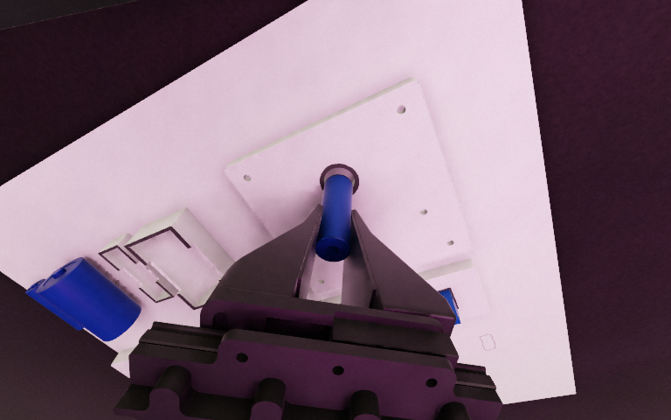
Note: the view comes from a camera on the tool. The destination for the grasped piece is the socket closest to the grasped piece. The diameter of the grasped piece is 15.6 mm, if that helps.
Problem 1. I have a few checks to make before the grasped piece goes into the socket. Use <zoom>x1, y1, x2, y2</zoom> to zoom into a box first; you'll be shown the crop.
<zoom>290, 130, 420, 260</zoom>
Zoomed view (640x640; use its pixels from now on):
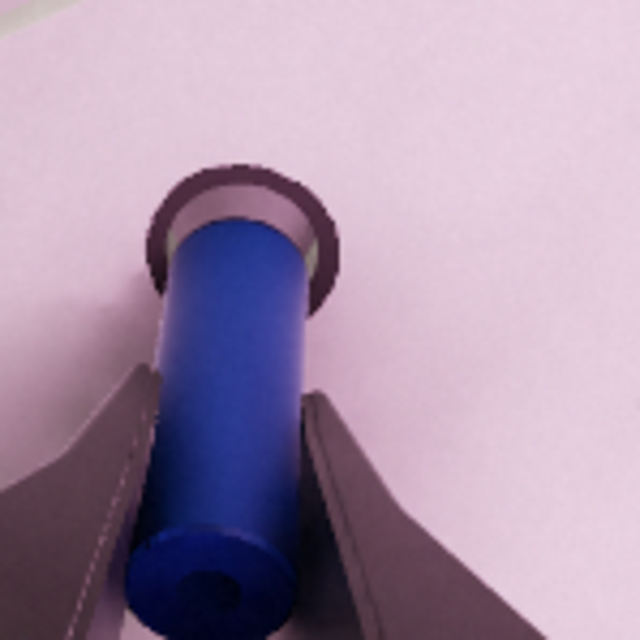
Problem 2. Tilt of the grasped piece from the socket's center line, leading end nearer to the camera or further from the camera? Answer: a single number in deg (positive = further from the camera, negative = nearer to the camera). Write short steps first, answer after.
If it were straight, the grasped piece would be seen about 30° from end-on
It's seen about 34° from end-on
Its rear end leans 34 - 30 = 4° further from the camera, so its leading end points nearer to the camera
So: -4
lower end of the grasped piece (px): (238, 274)
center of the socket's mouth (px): (241, 253)
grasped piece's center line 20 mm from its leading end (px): (228, 386)
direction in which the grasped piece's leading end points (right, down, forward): [0.06, -0.62, 0.78]
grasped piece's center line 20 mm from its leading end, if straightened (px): (228, 374)
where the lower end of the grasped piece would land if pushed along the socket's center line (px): (239, 266)
